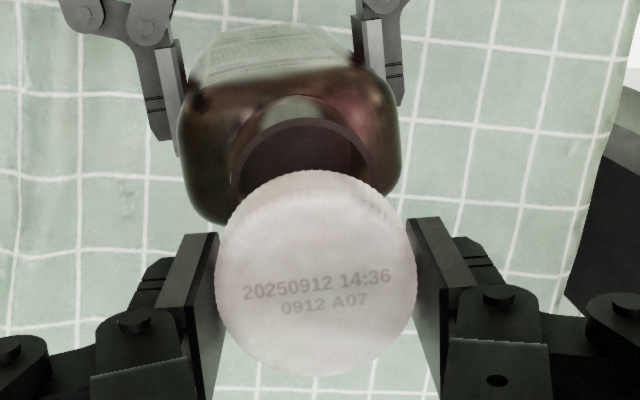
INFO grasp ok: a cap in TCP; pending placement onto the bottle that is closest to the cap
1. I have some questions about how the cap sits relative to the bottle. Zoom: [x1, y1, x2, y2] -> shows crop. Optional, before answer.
[150, 0, 530, 380]
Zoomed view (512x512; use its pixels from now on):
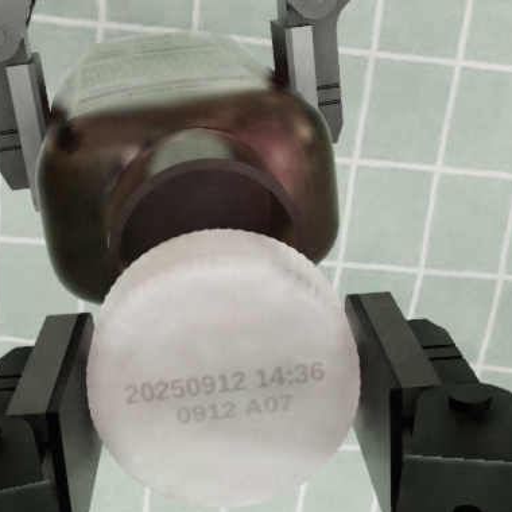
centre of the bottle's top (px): (208, 256)
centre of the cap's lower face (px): (221, 350)
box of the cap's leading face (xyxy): [93, 227, 349, 463]
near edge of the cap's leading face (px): (186, 232)
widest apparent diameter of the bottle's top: 201 px
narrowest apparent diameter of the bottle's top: 188 px
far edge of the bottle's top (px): (234, 344)
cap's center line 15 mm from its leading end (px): (224, 391)
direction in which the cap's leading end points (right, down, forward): [-0.03, -0.32, 0.95]
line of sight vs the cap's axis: 24 deg
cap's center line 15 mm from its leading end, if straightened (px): (233, 392)
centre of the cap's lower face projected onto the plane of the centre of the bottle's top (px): (212, 317)
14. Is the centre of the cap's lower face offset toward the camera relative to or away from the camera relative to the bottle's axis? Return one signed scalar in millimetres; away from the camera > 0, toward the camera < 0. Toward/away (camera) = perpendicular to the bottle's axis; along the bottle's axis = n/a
11.1
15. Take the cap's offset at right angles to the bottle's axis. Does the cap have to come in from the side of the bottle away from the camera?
Yes
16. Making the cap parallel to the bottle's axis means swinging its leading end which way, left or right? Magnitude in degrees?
left, 5 deg
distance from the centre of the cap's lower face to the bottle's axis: 11.4 mm
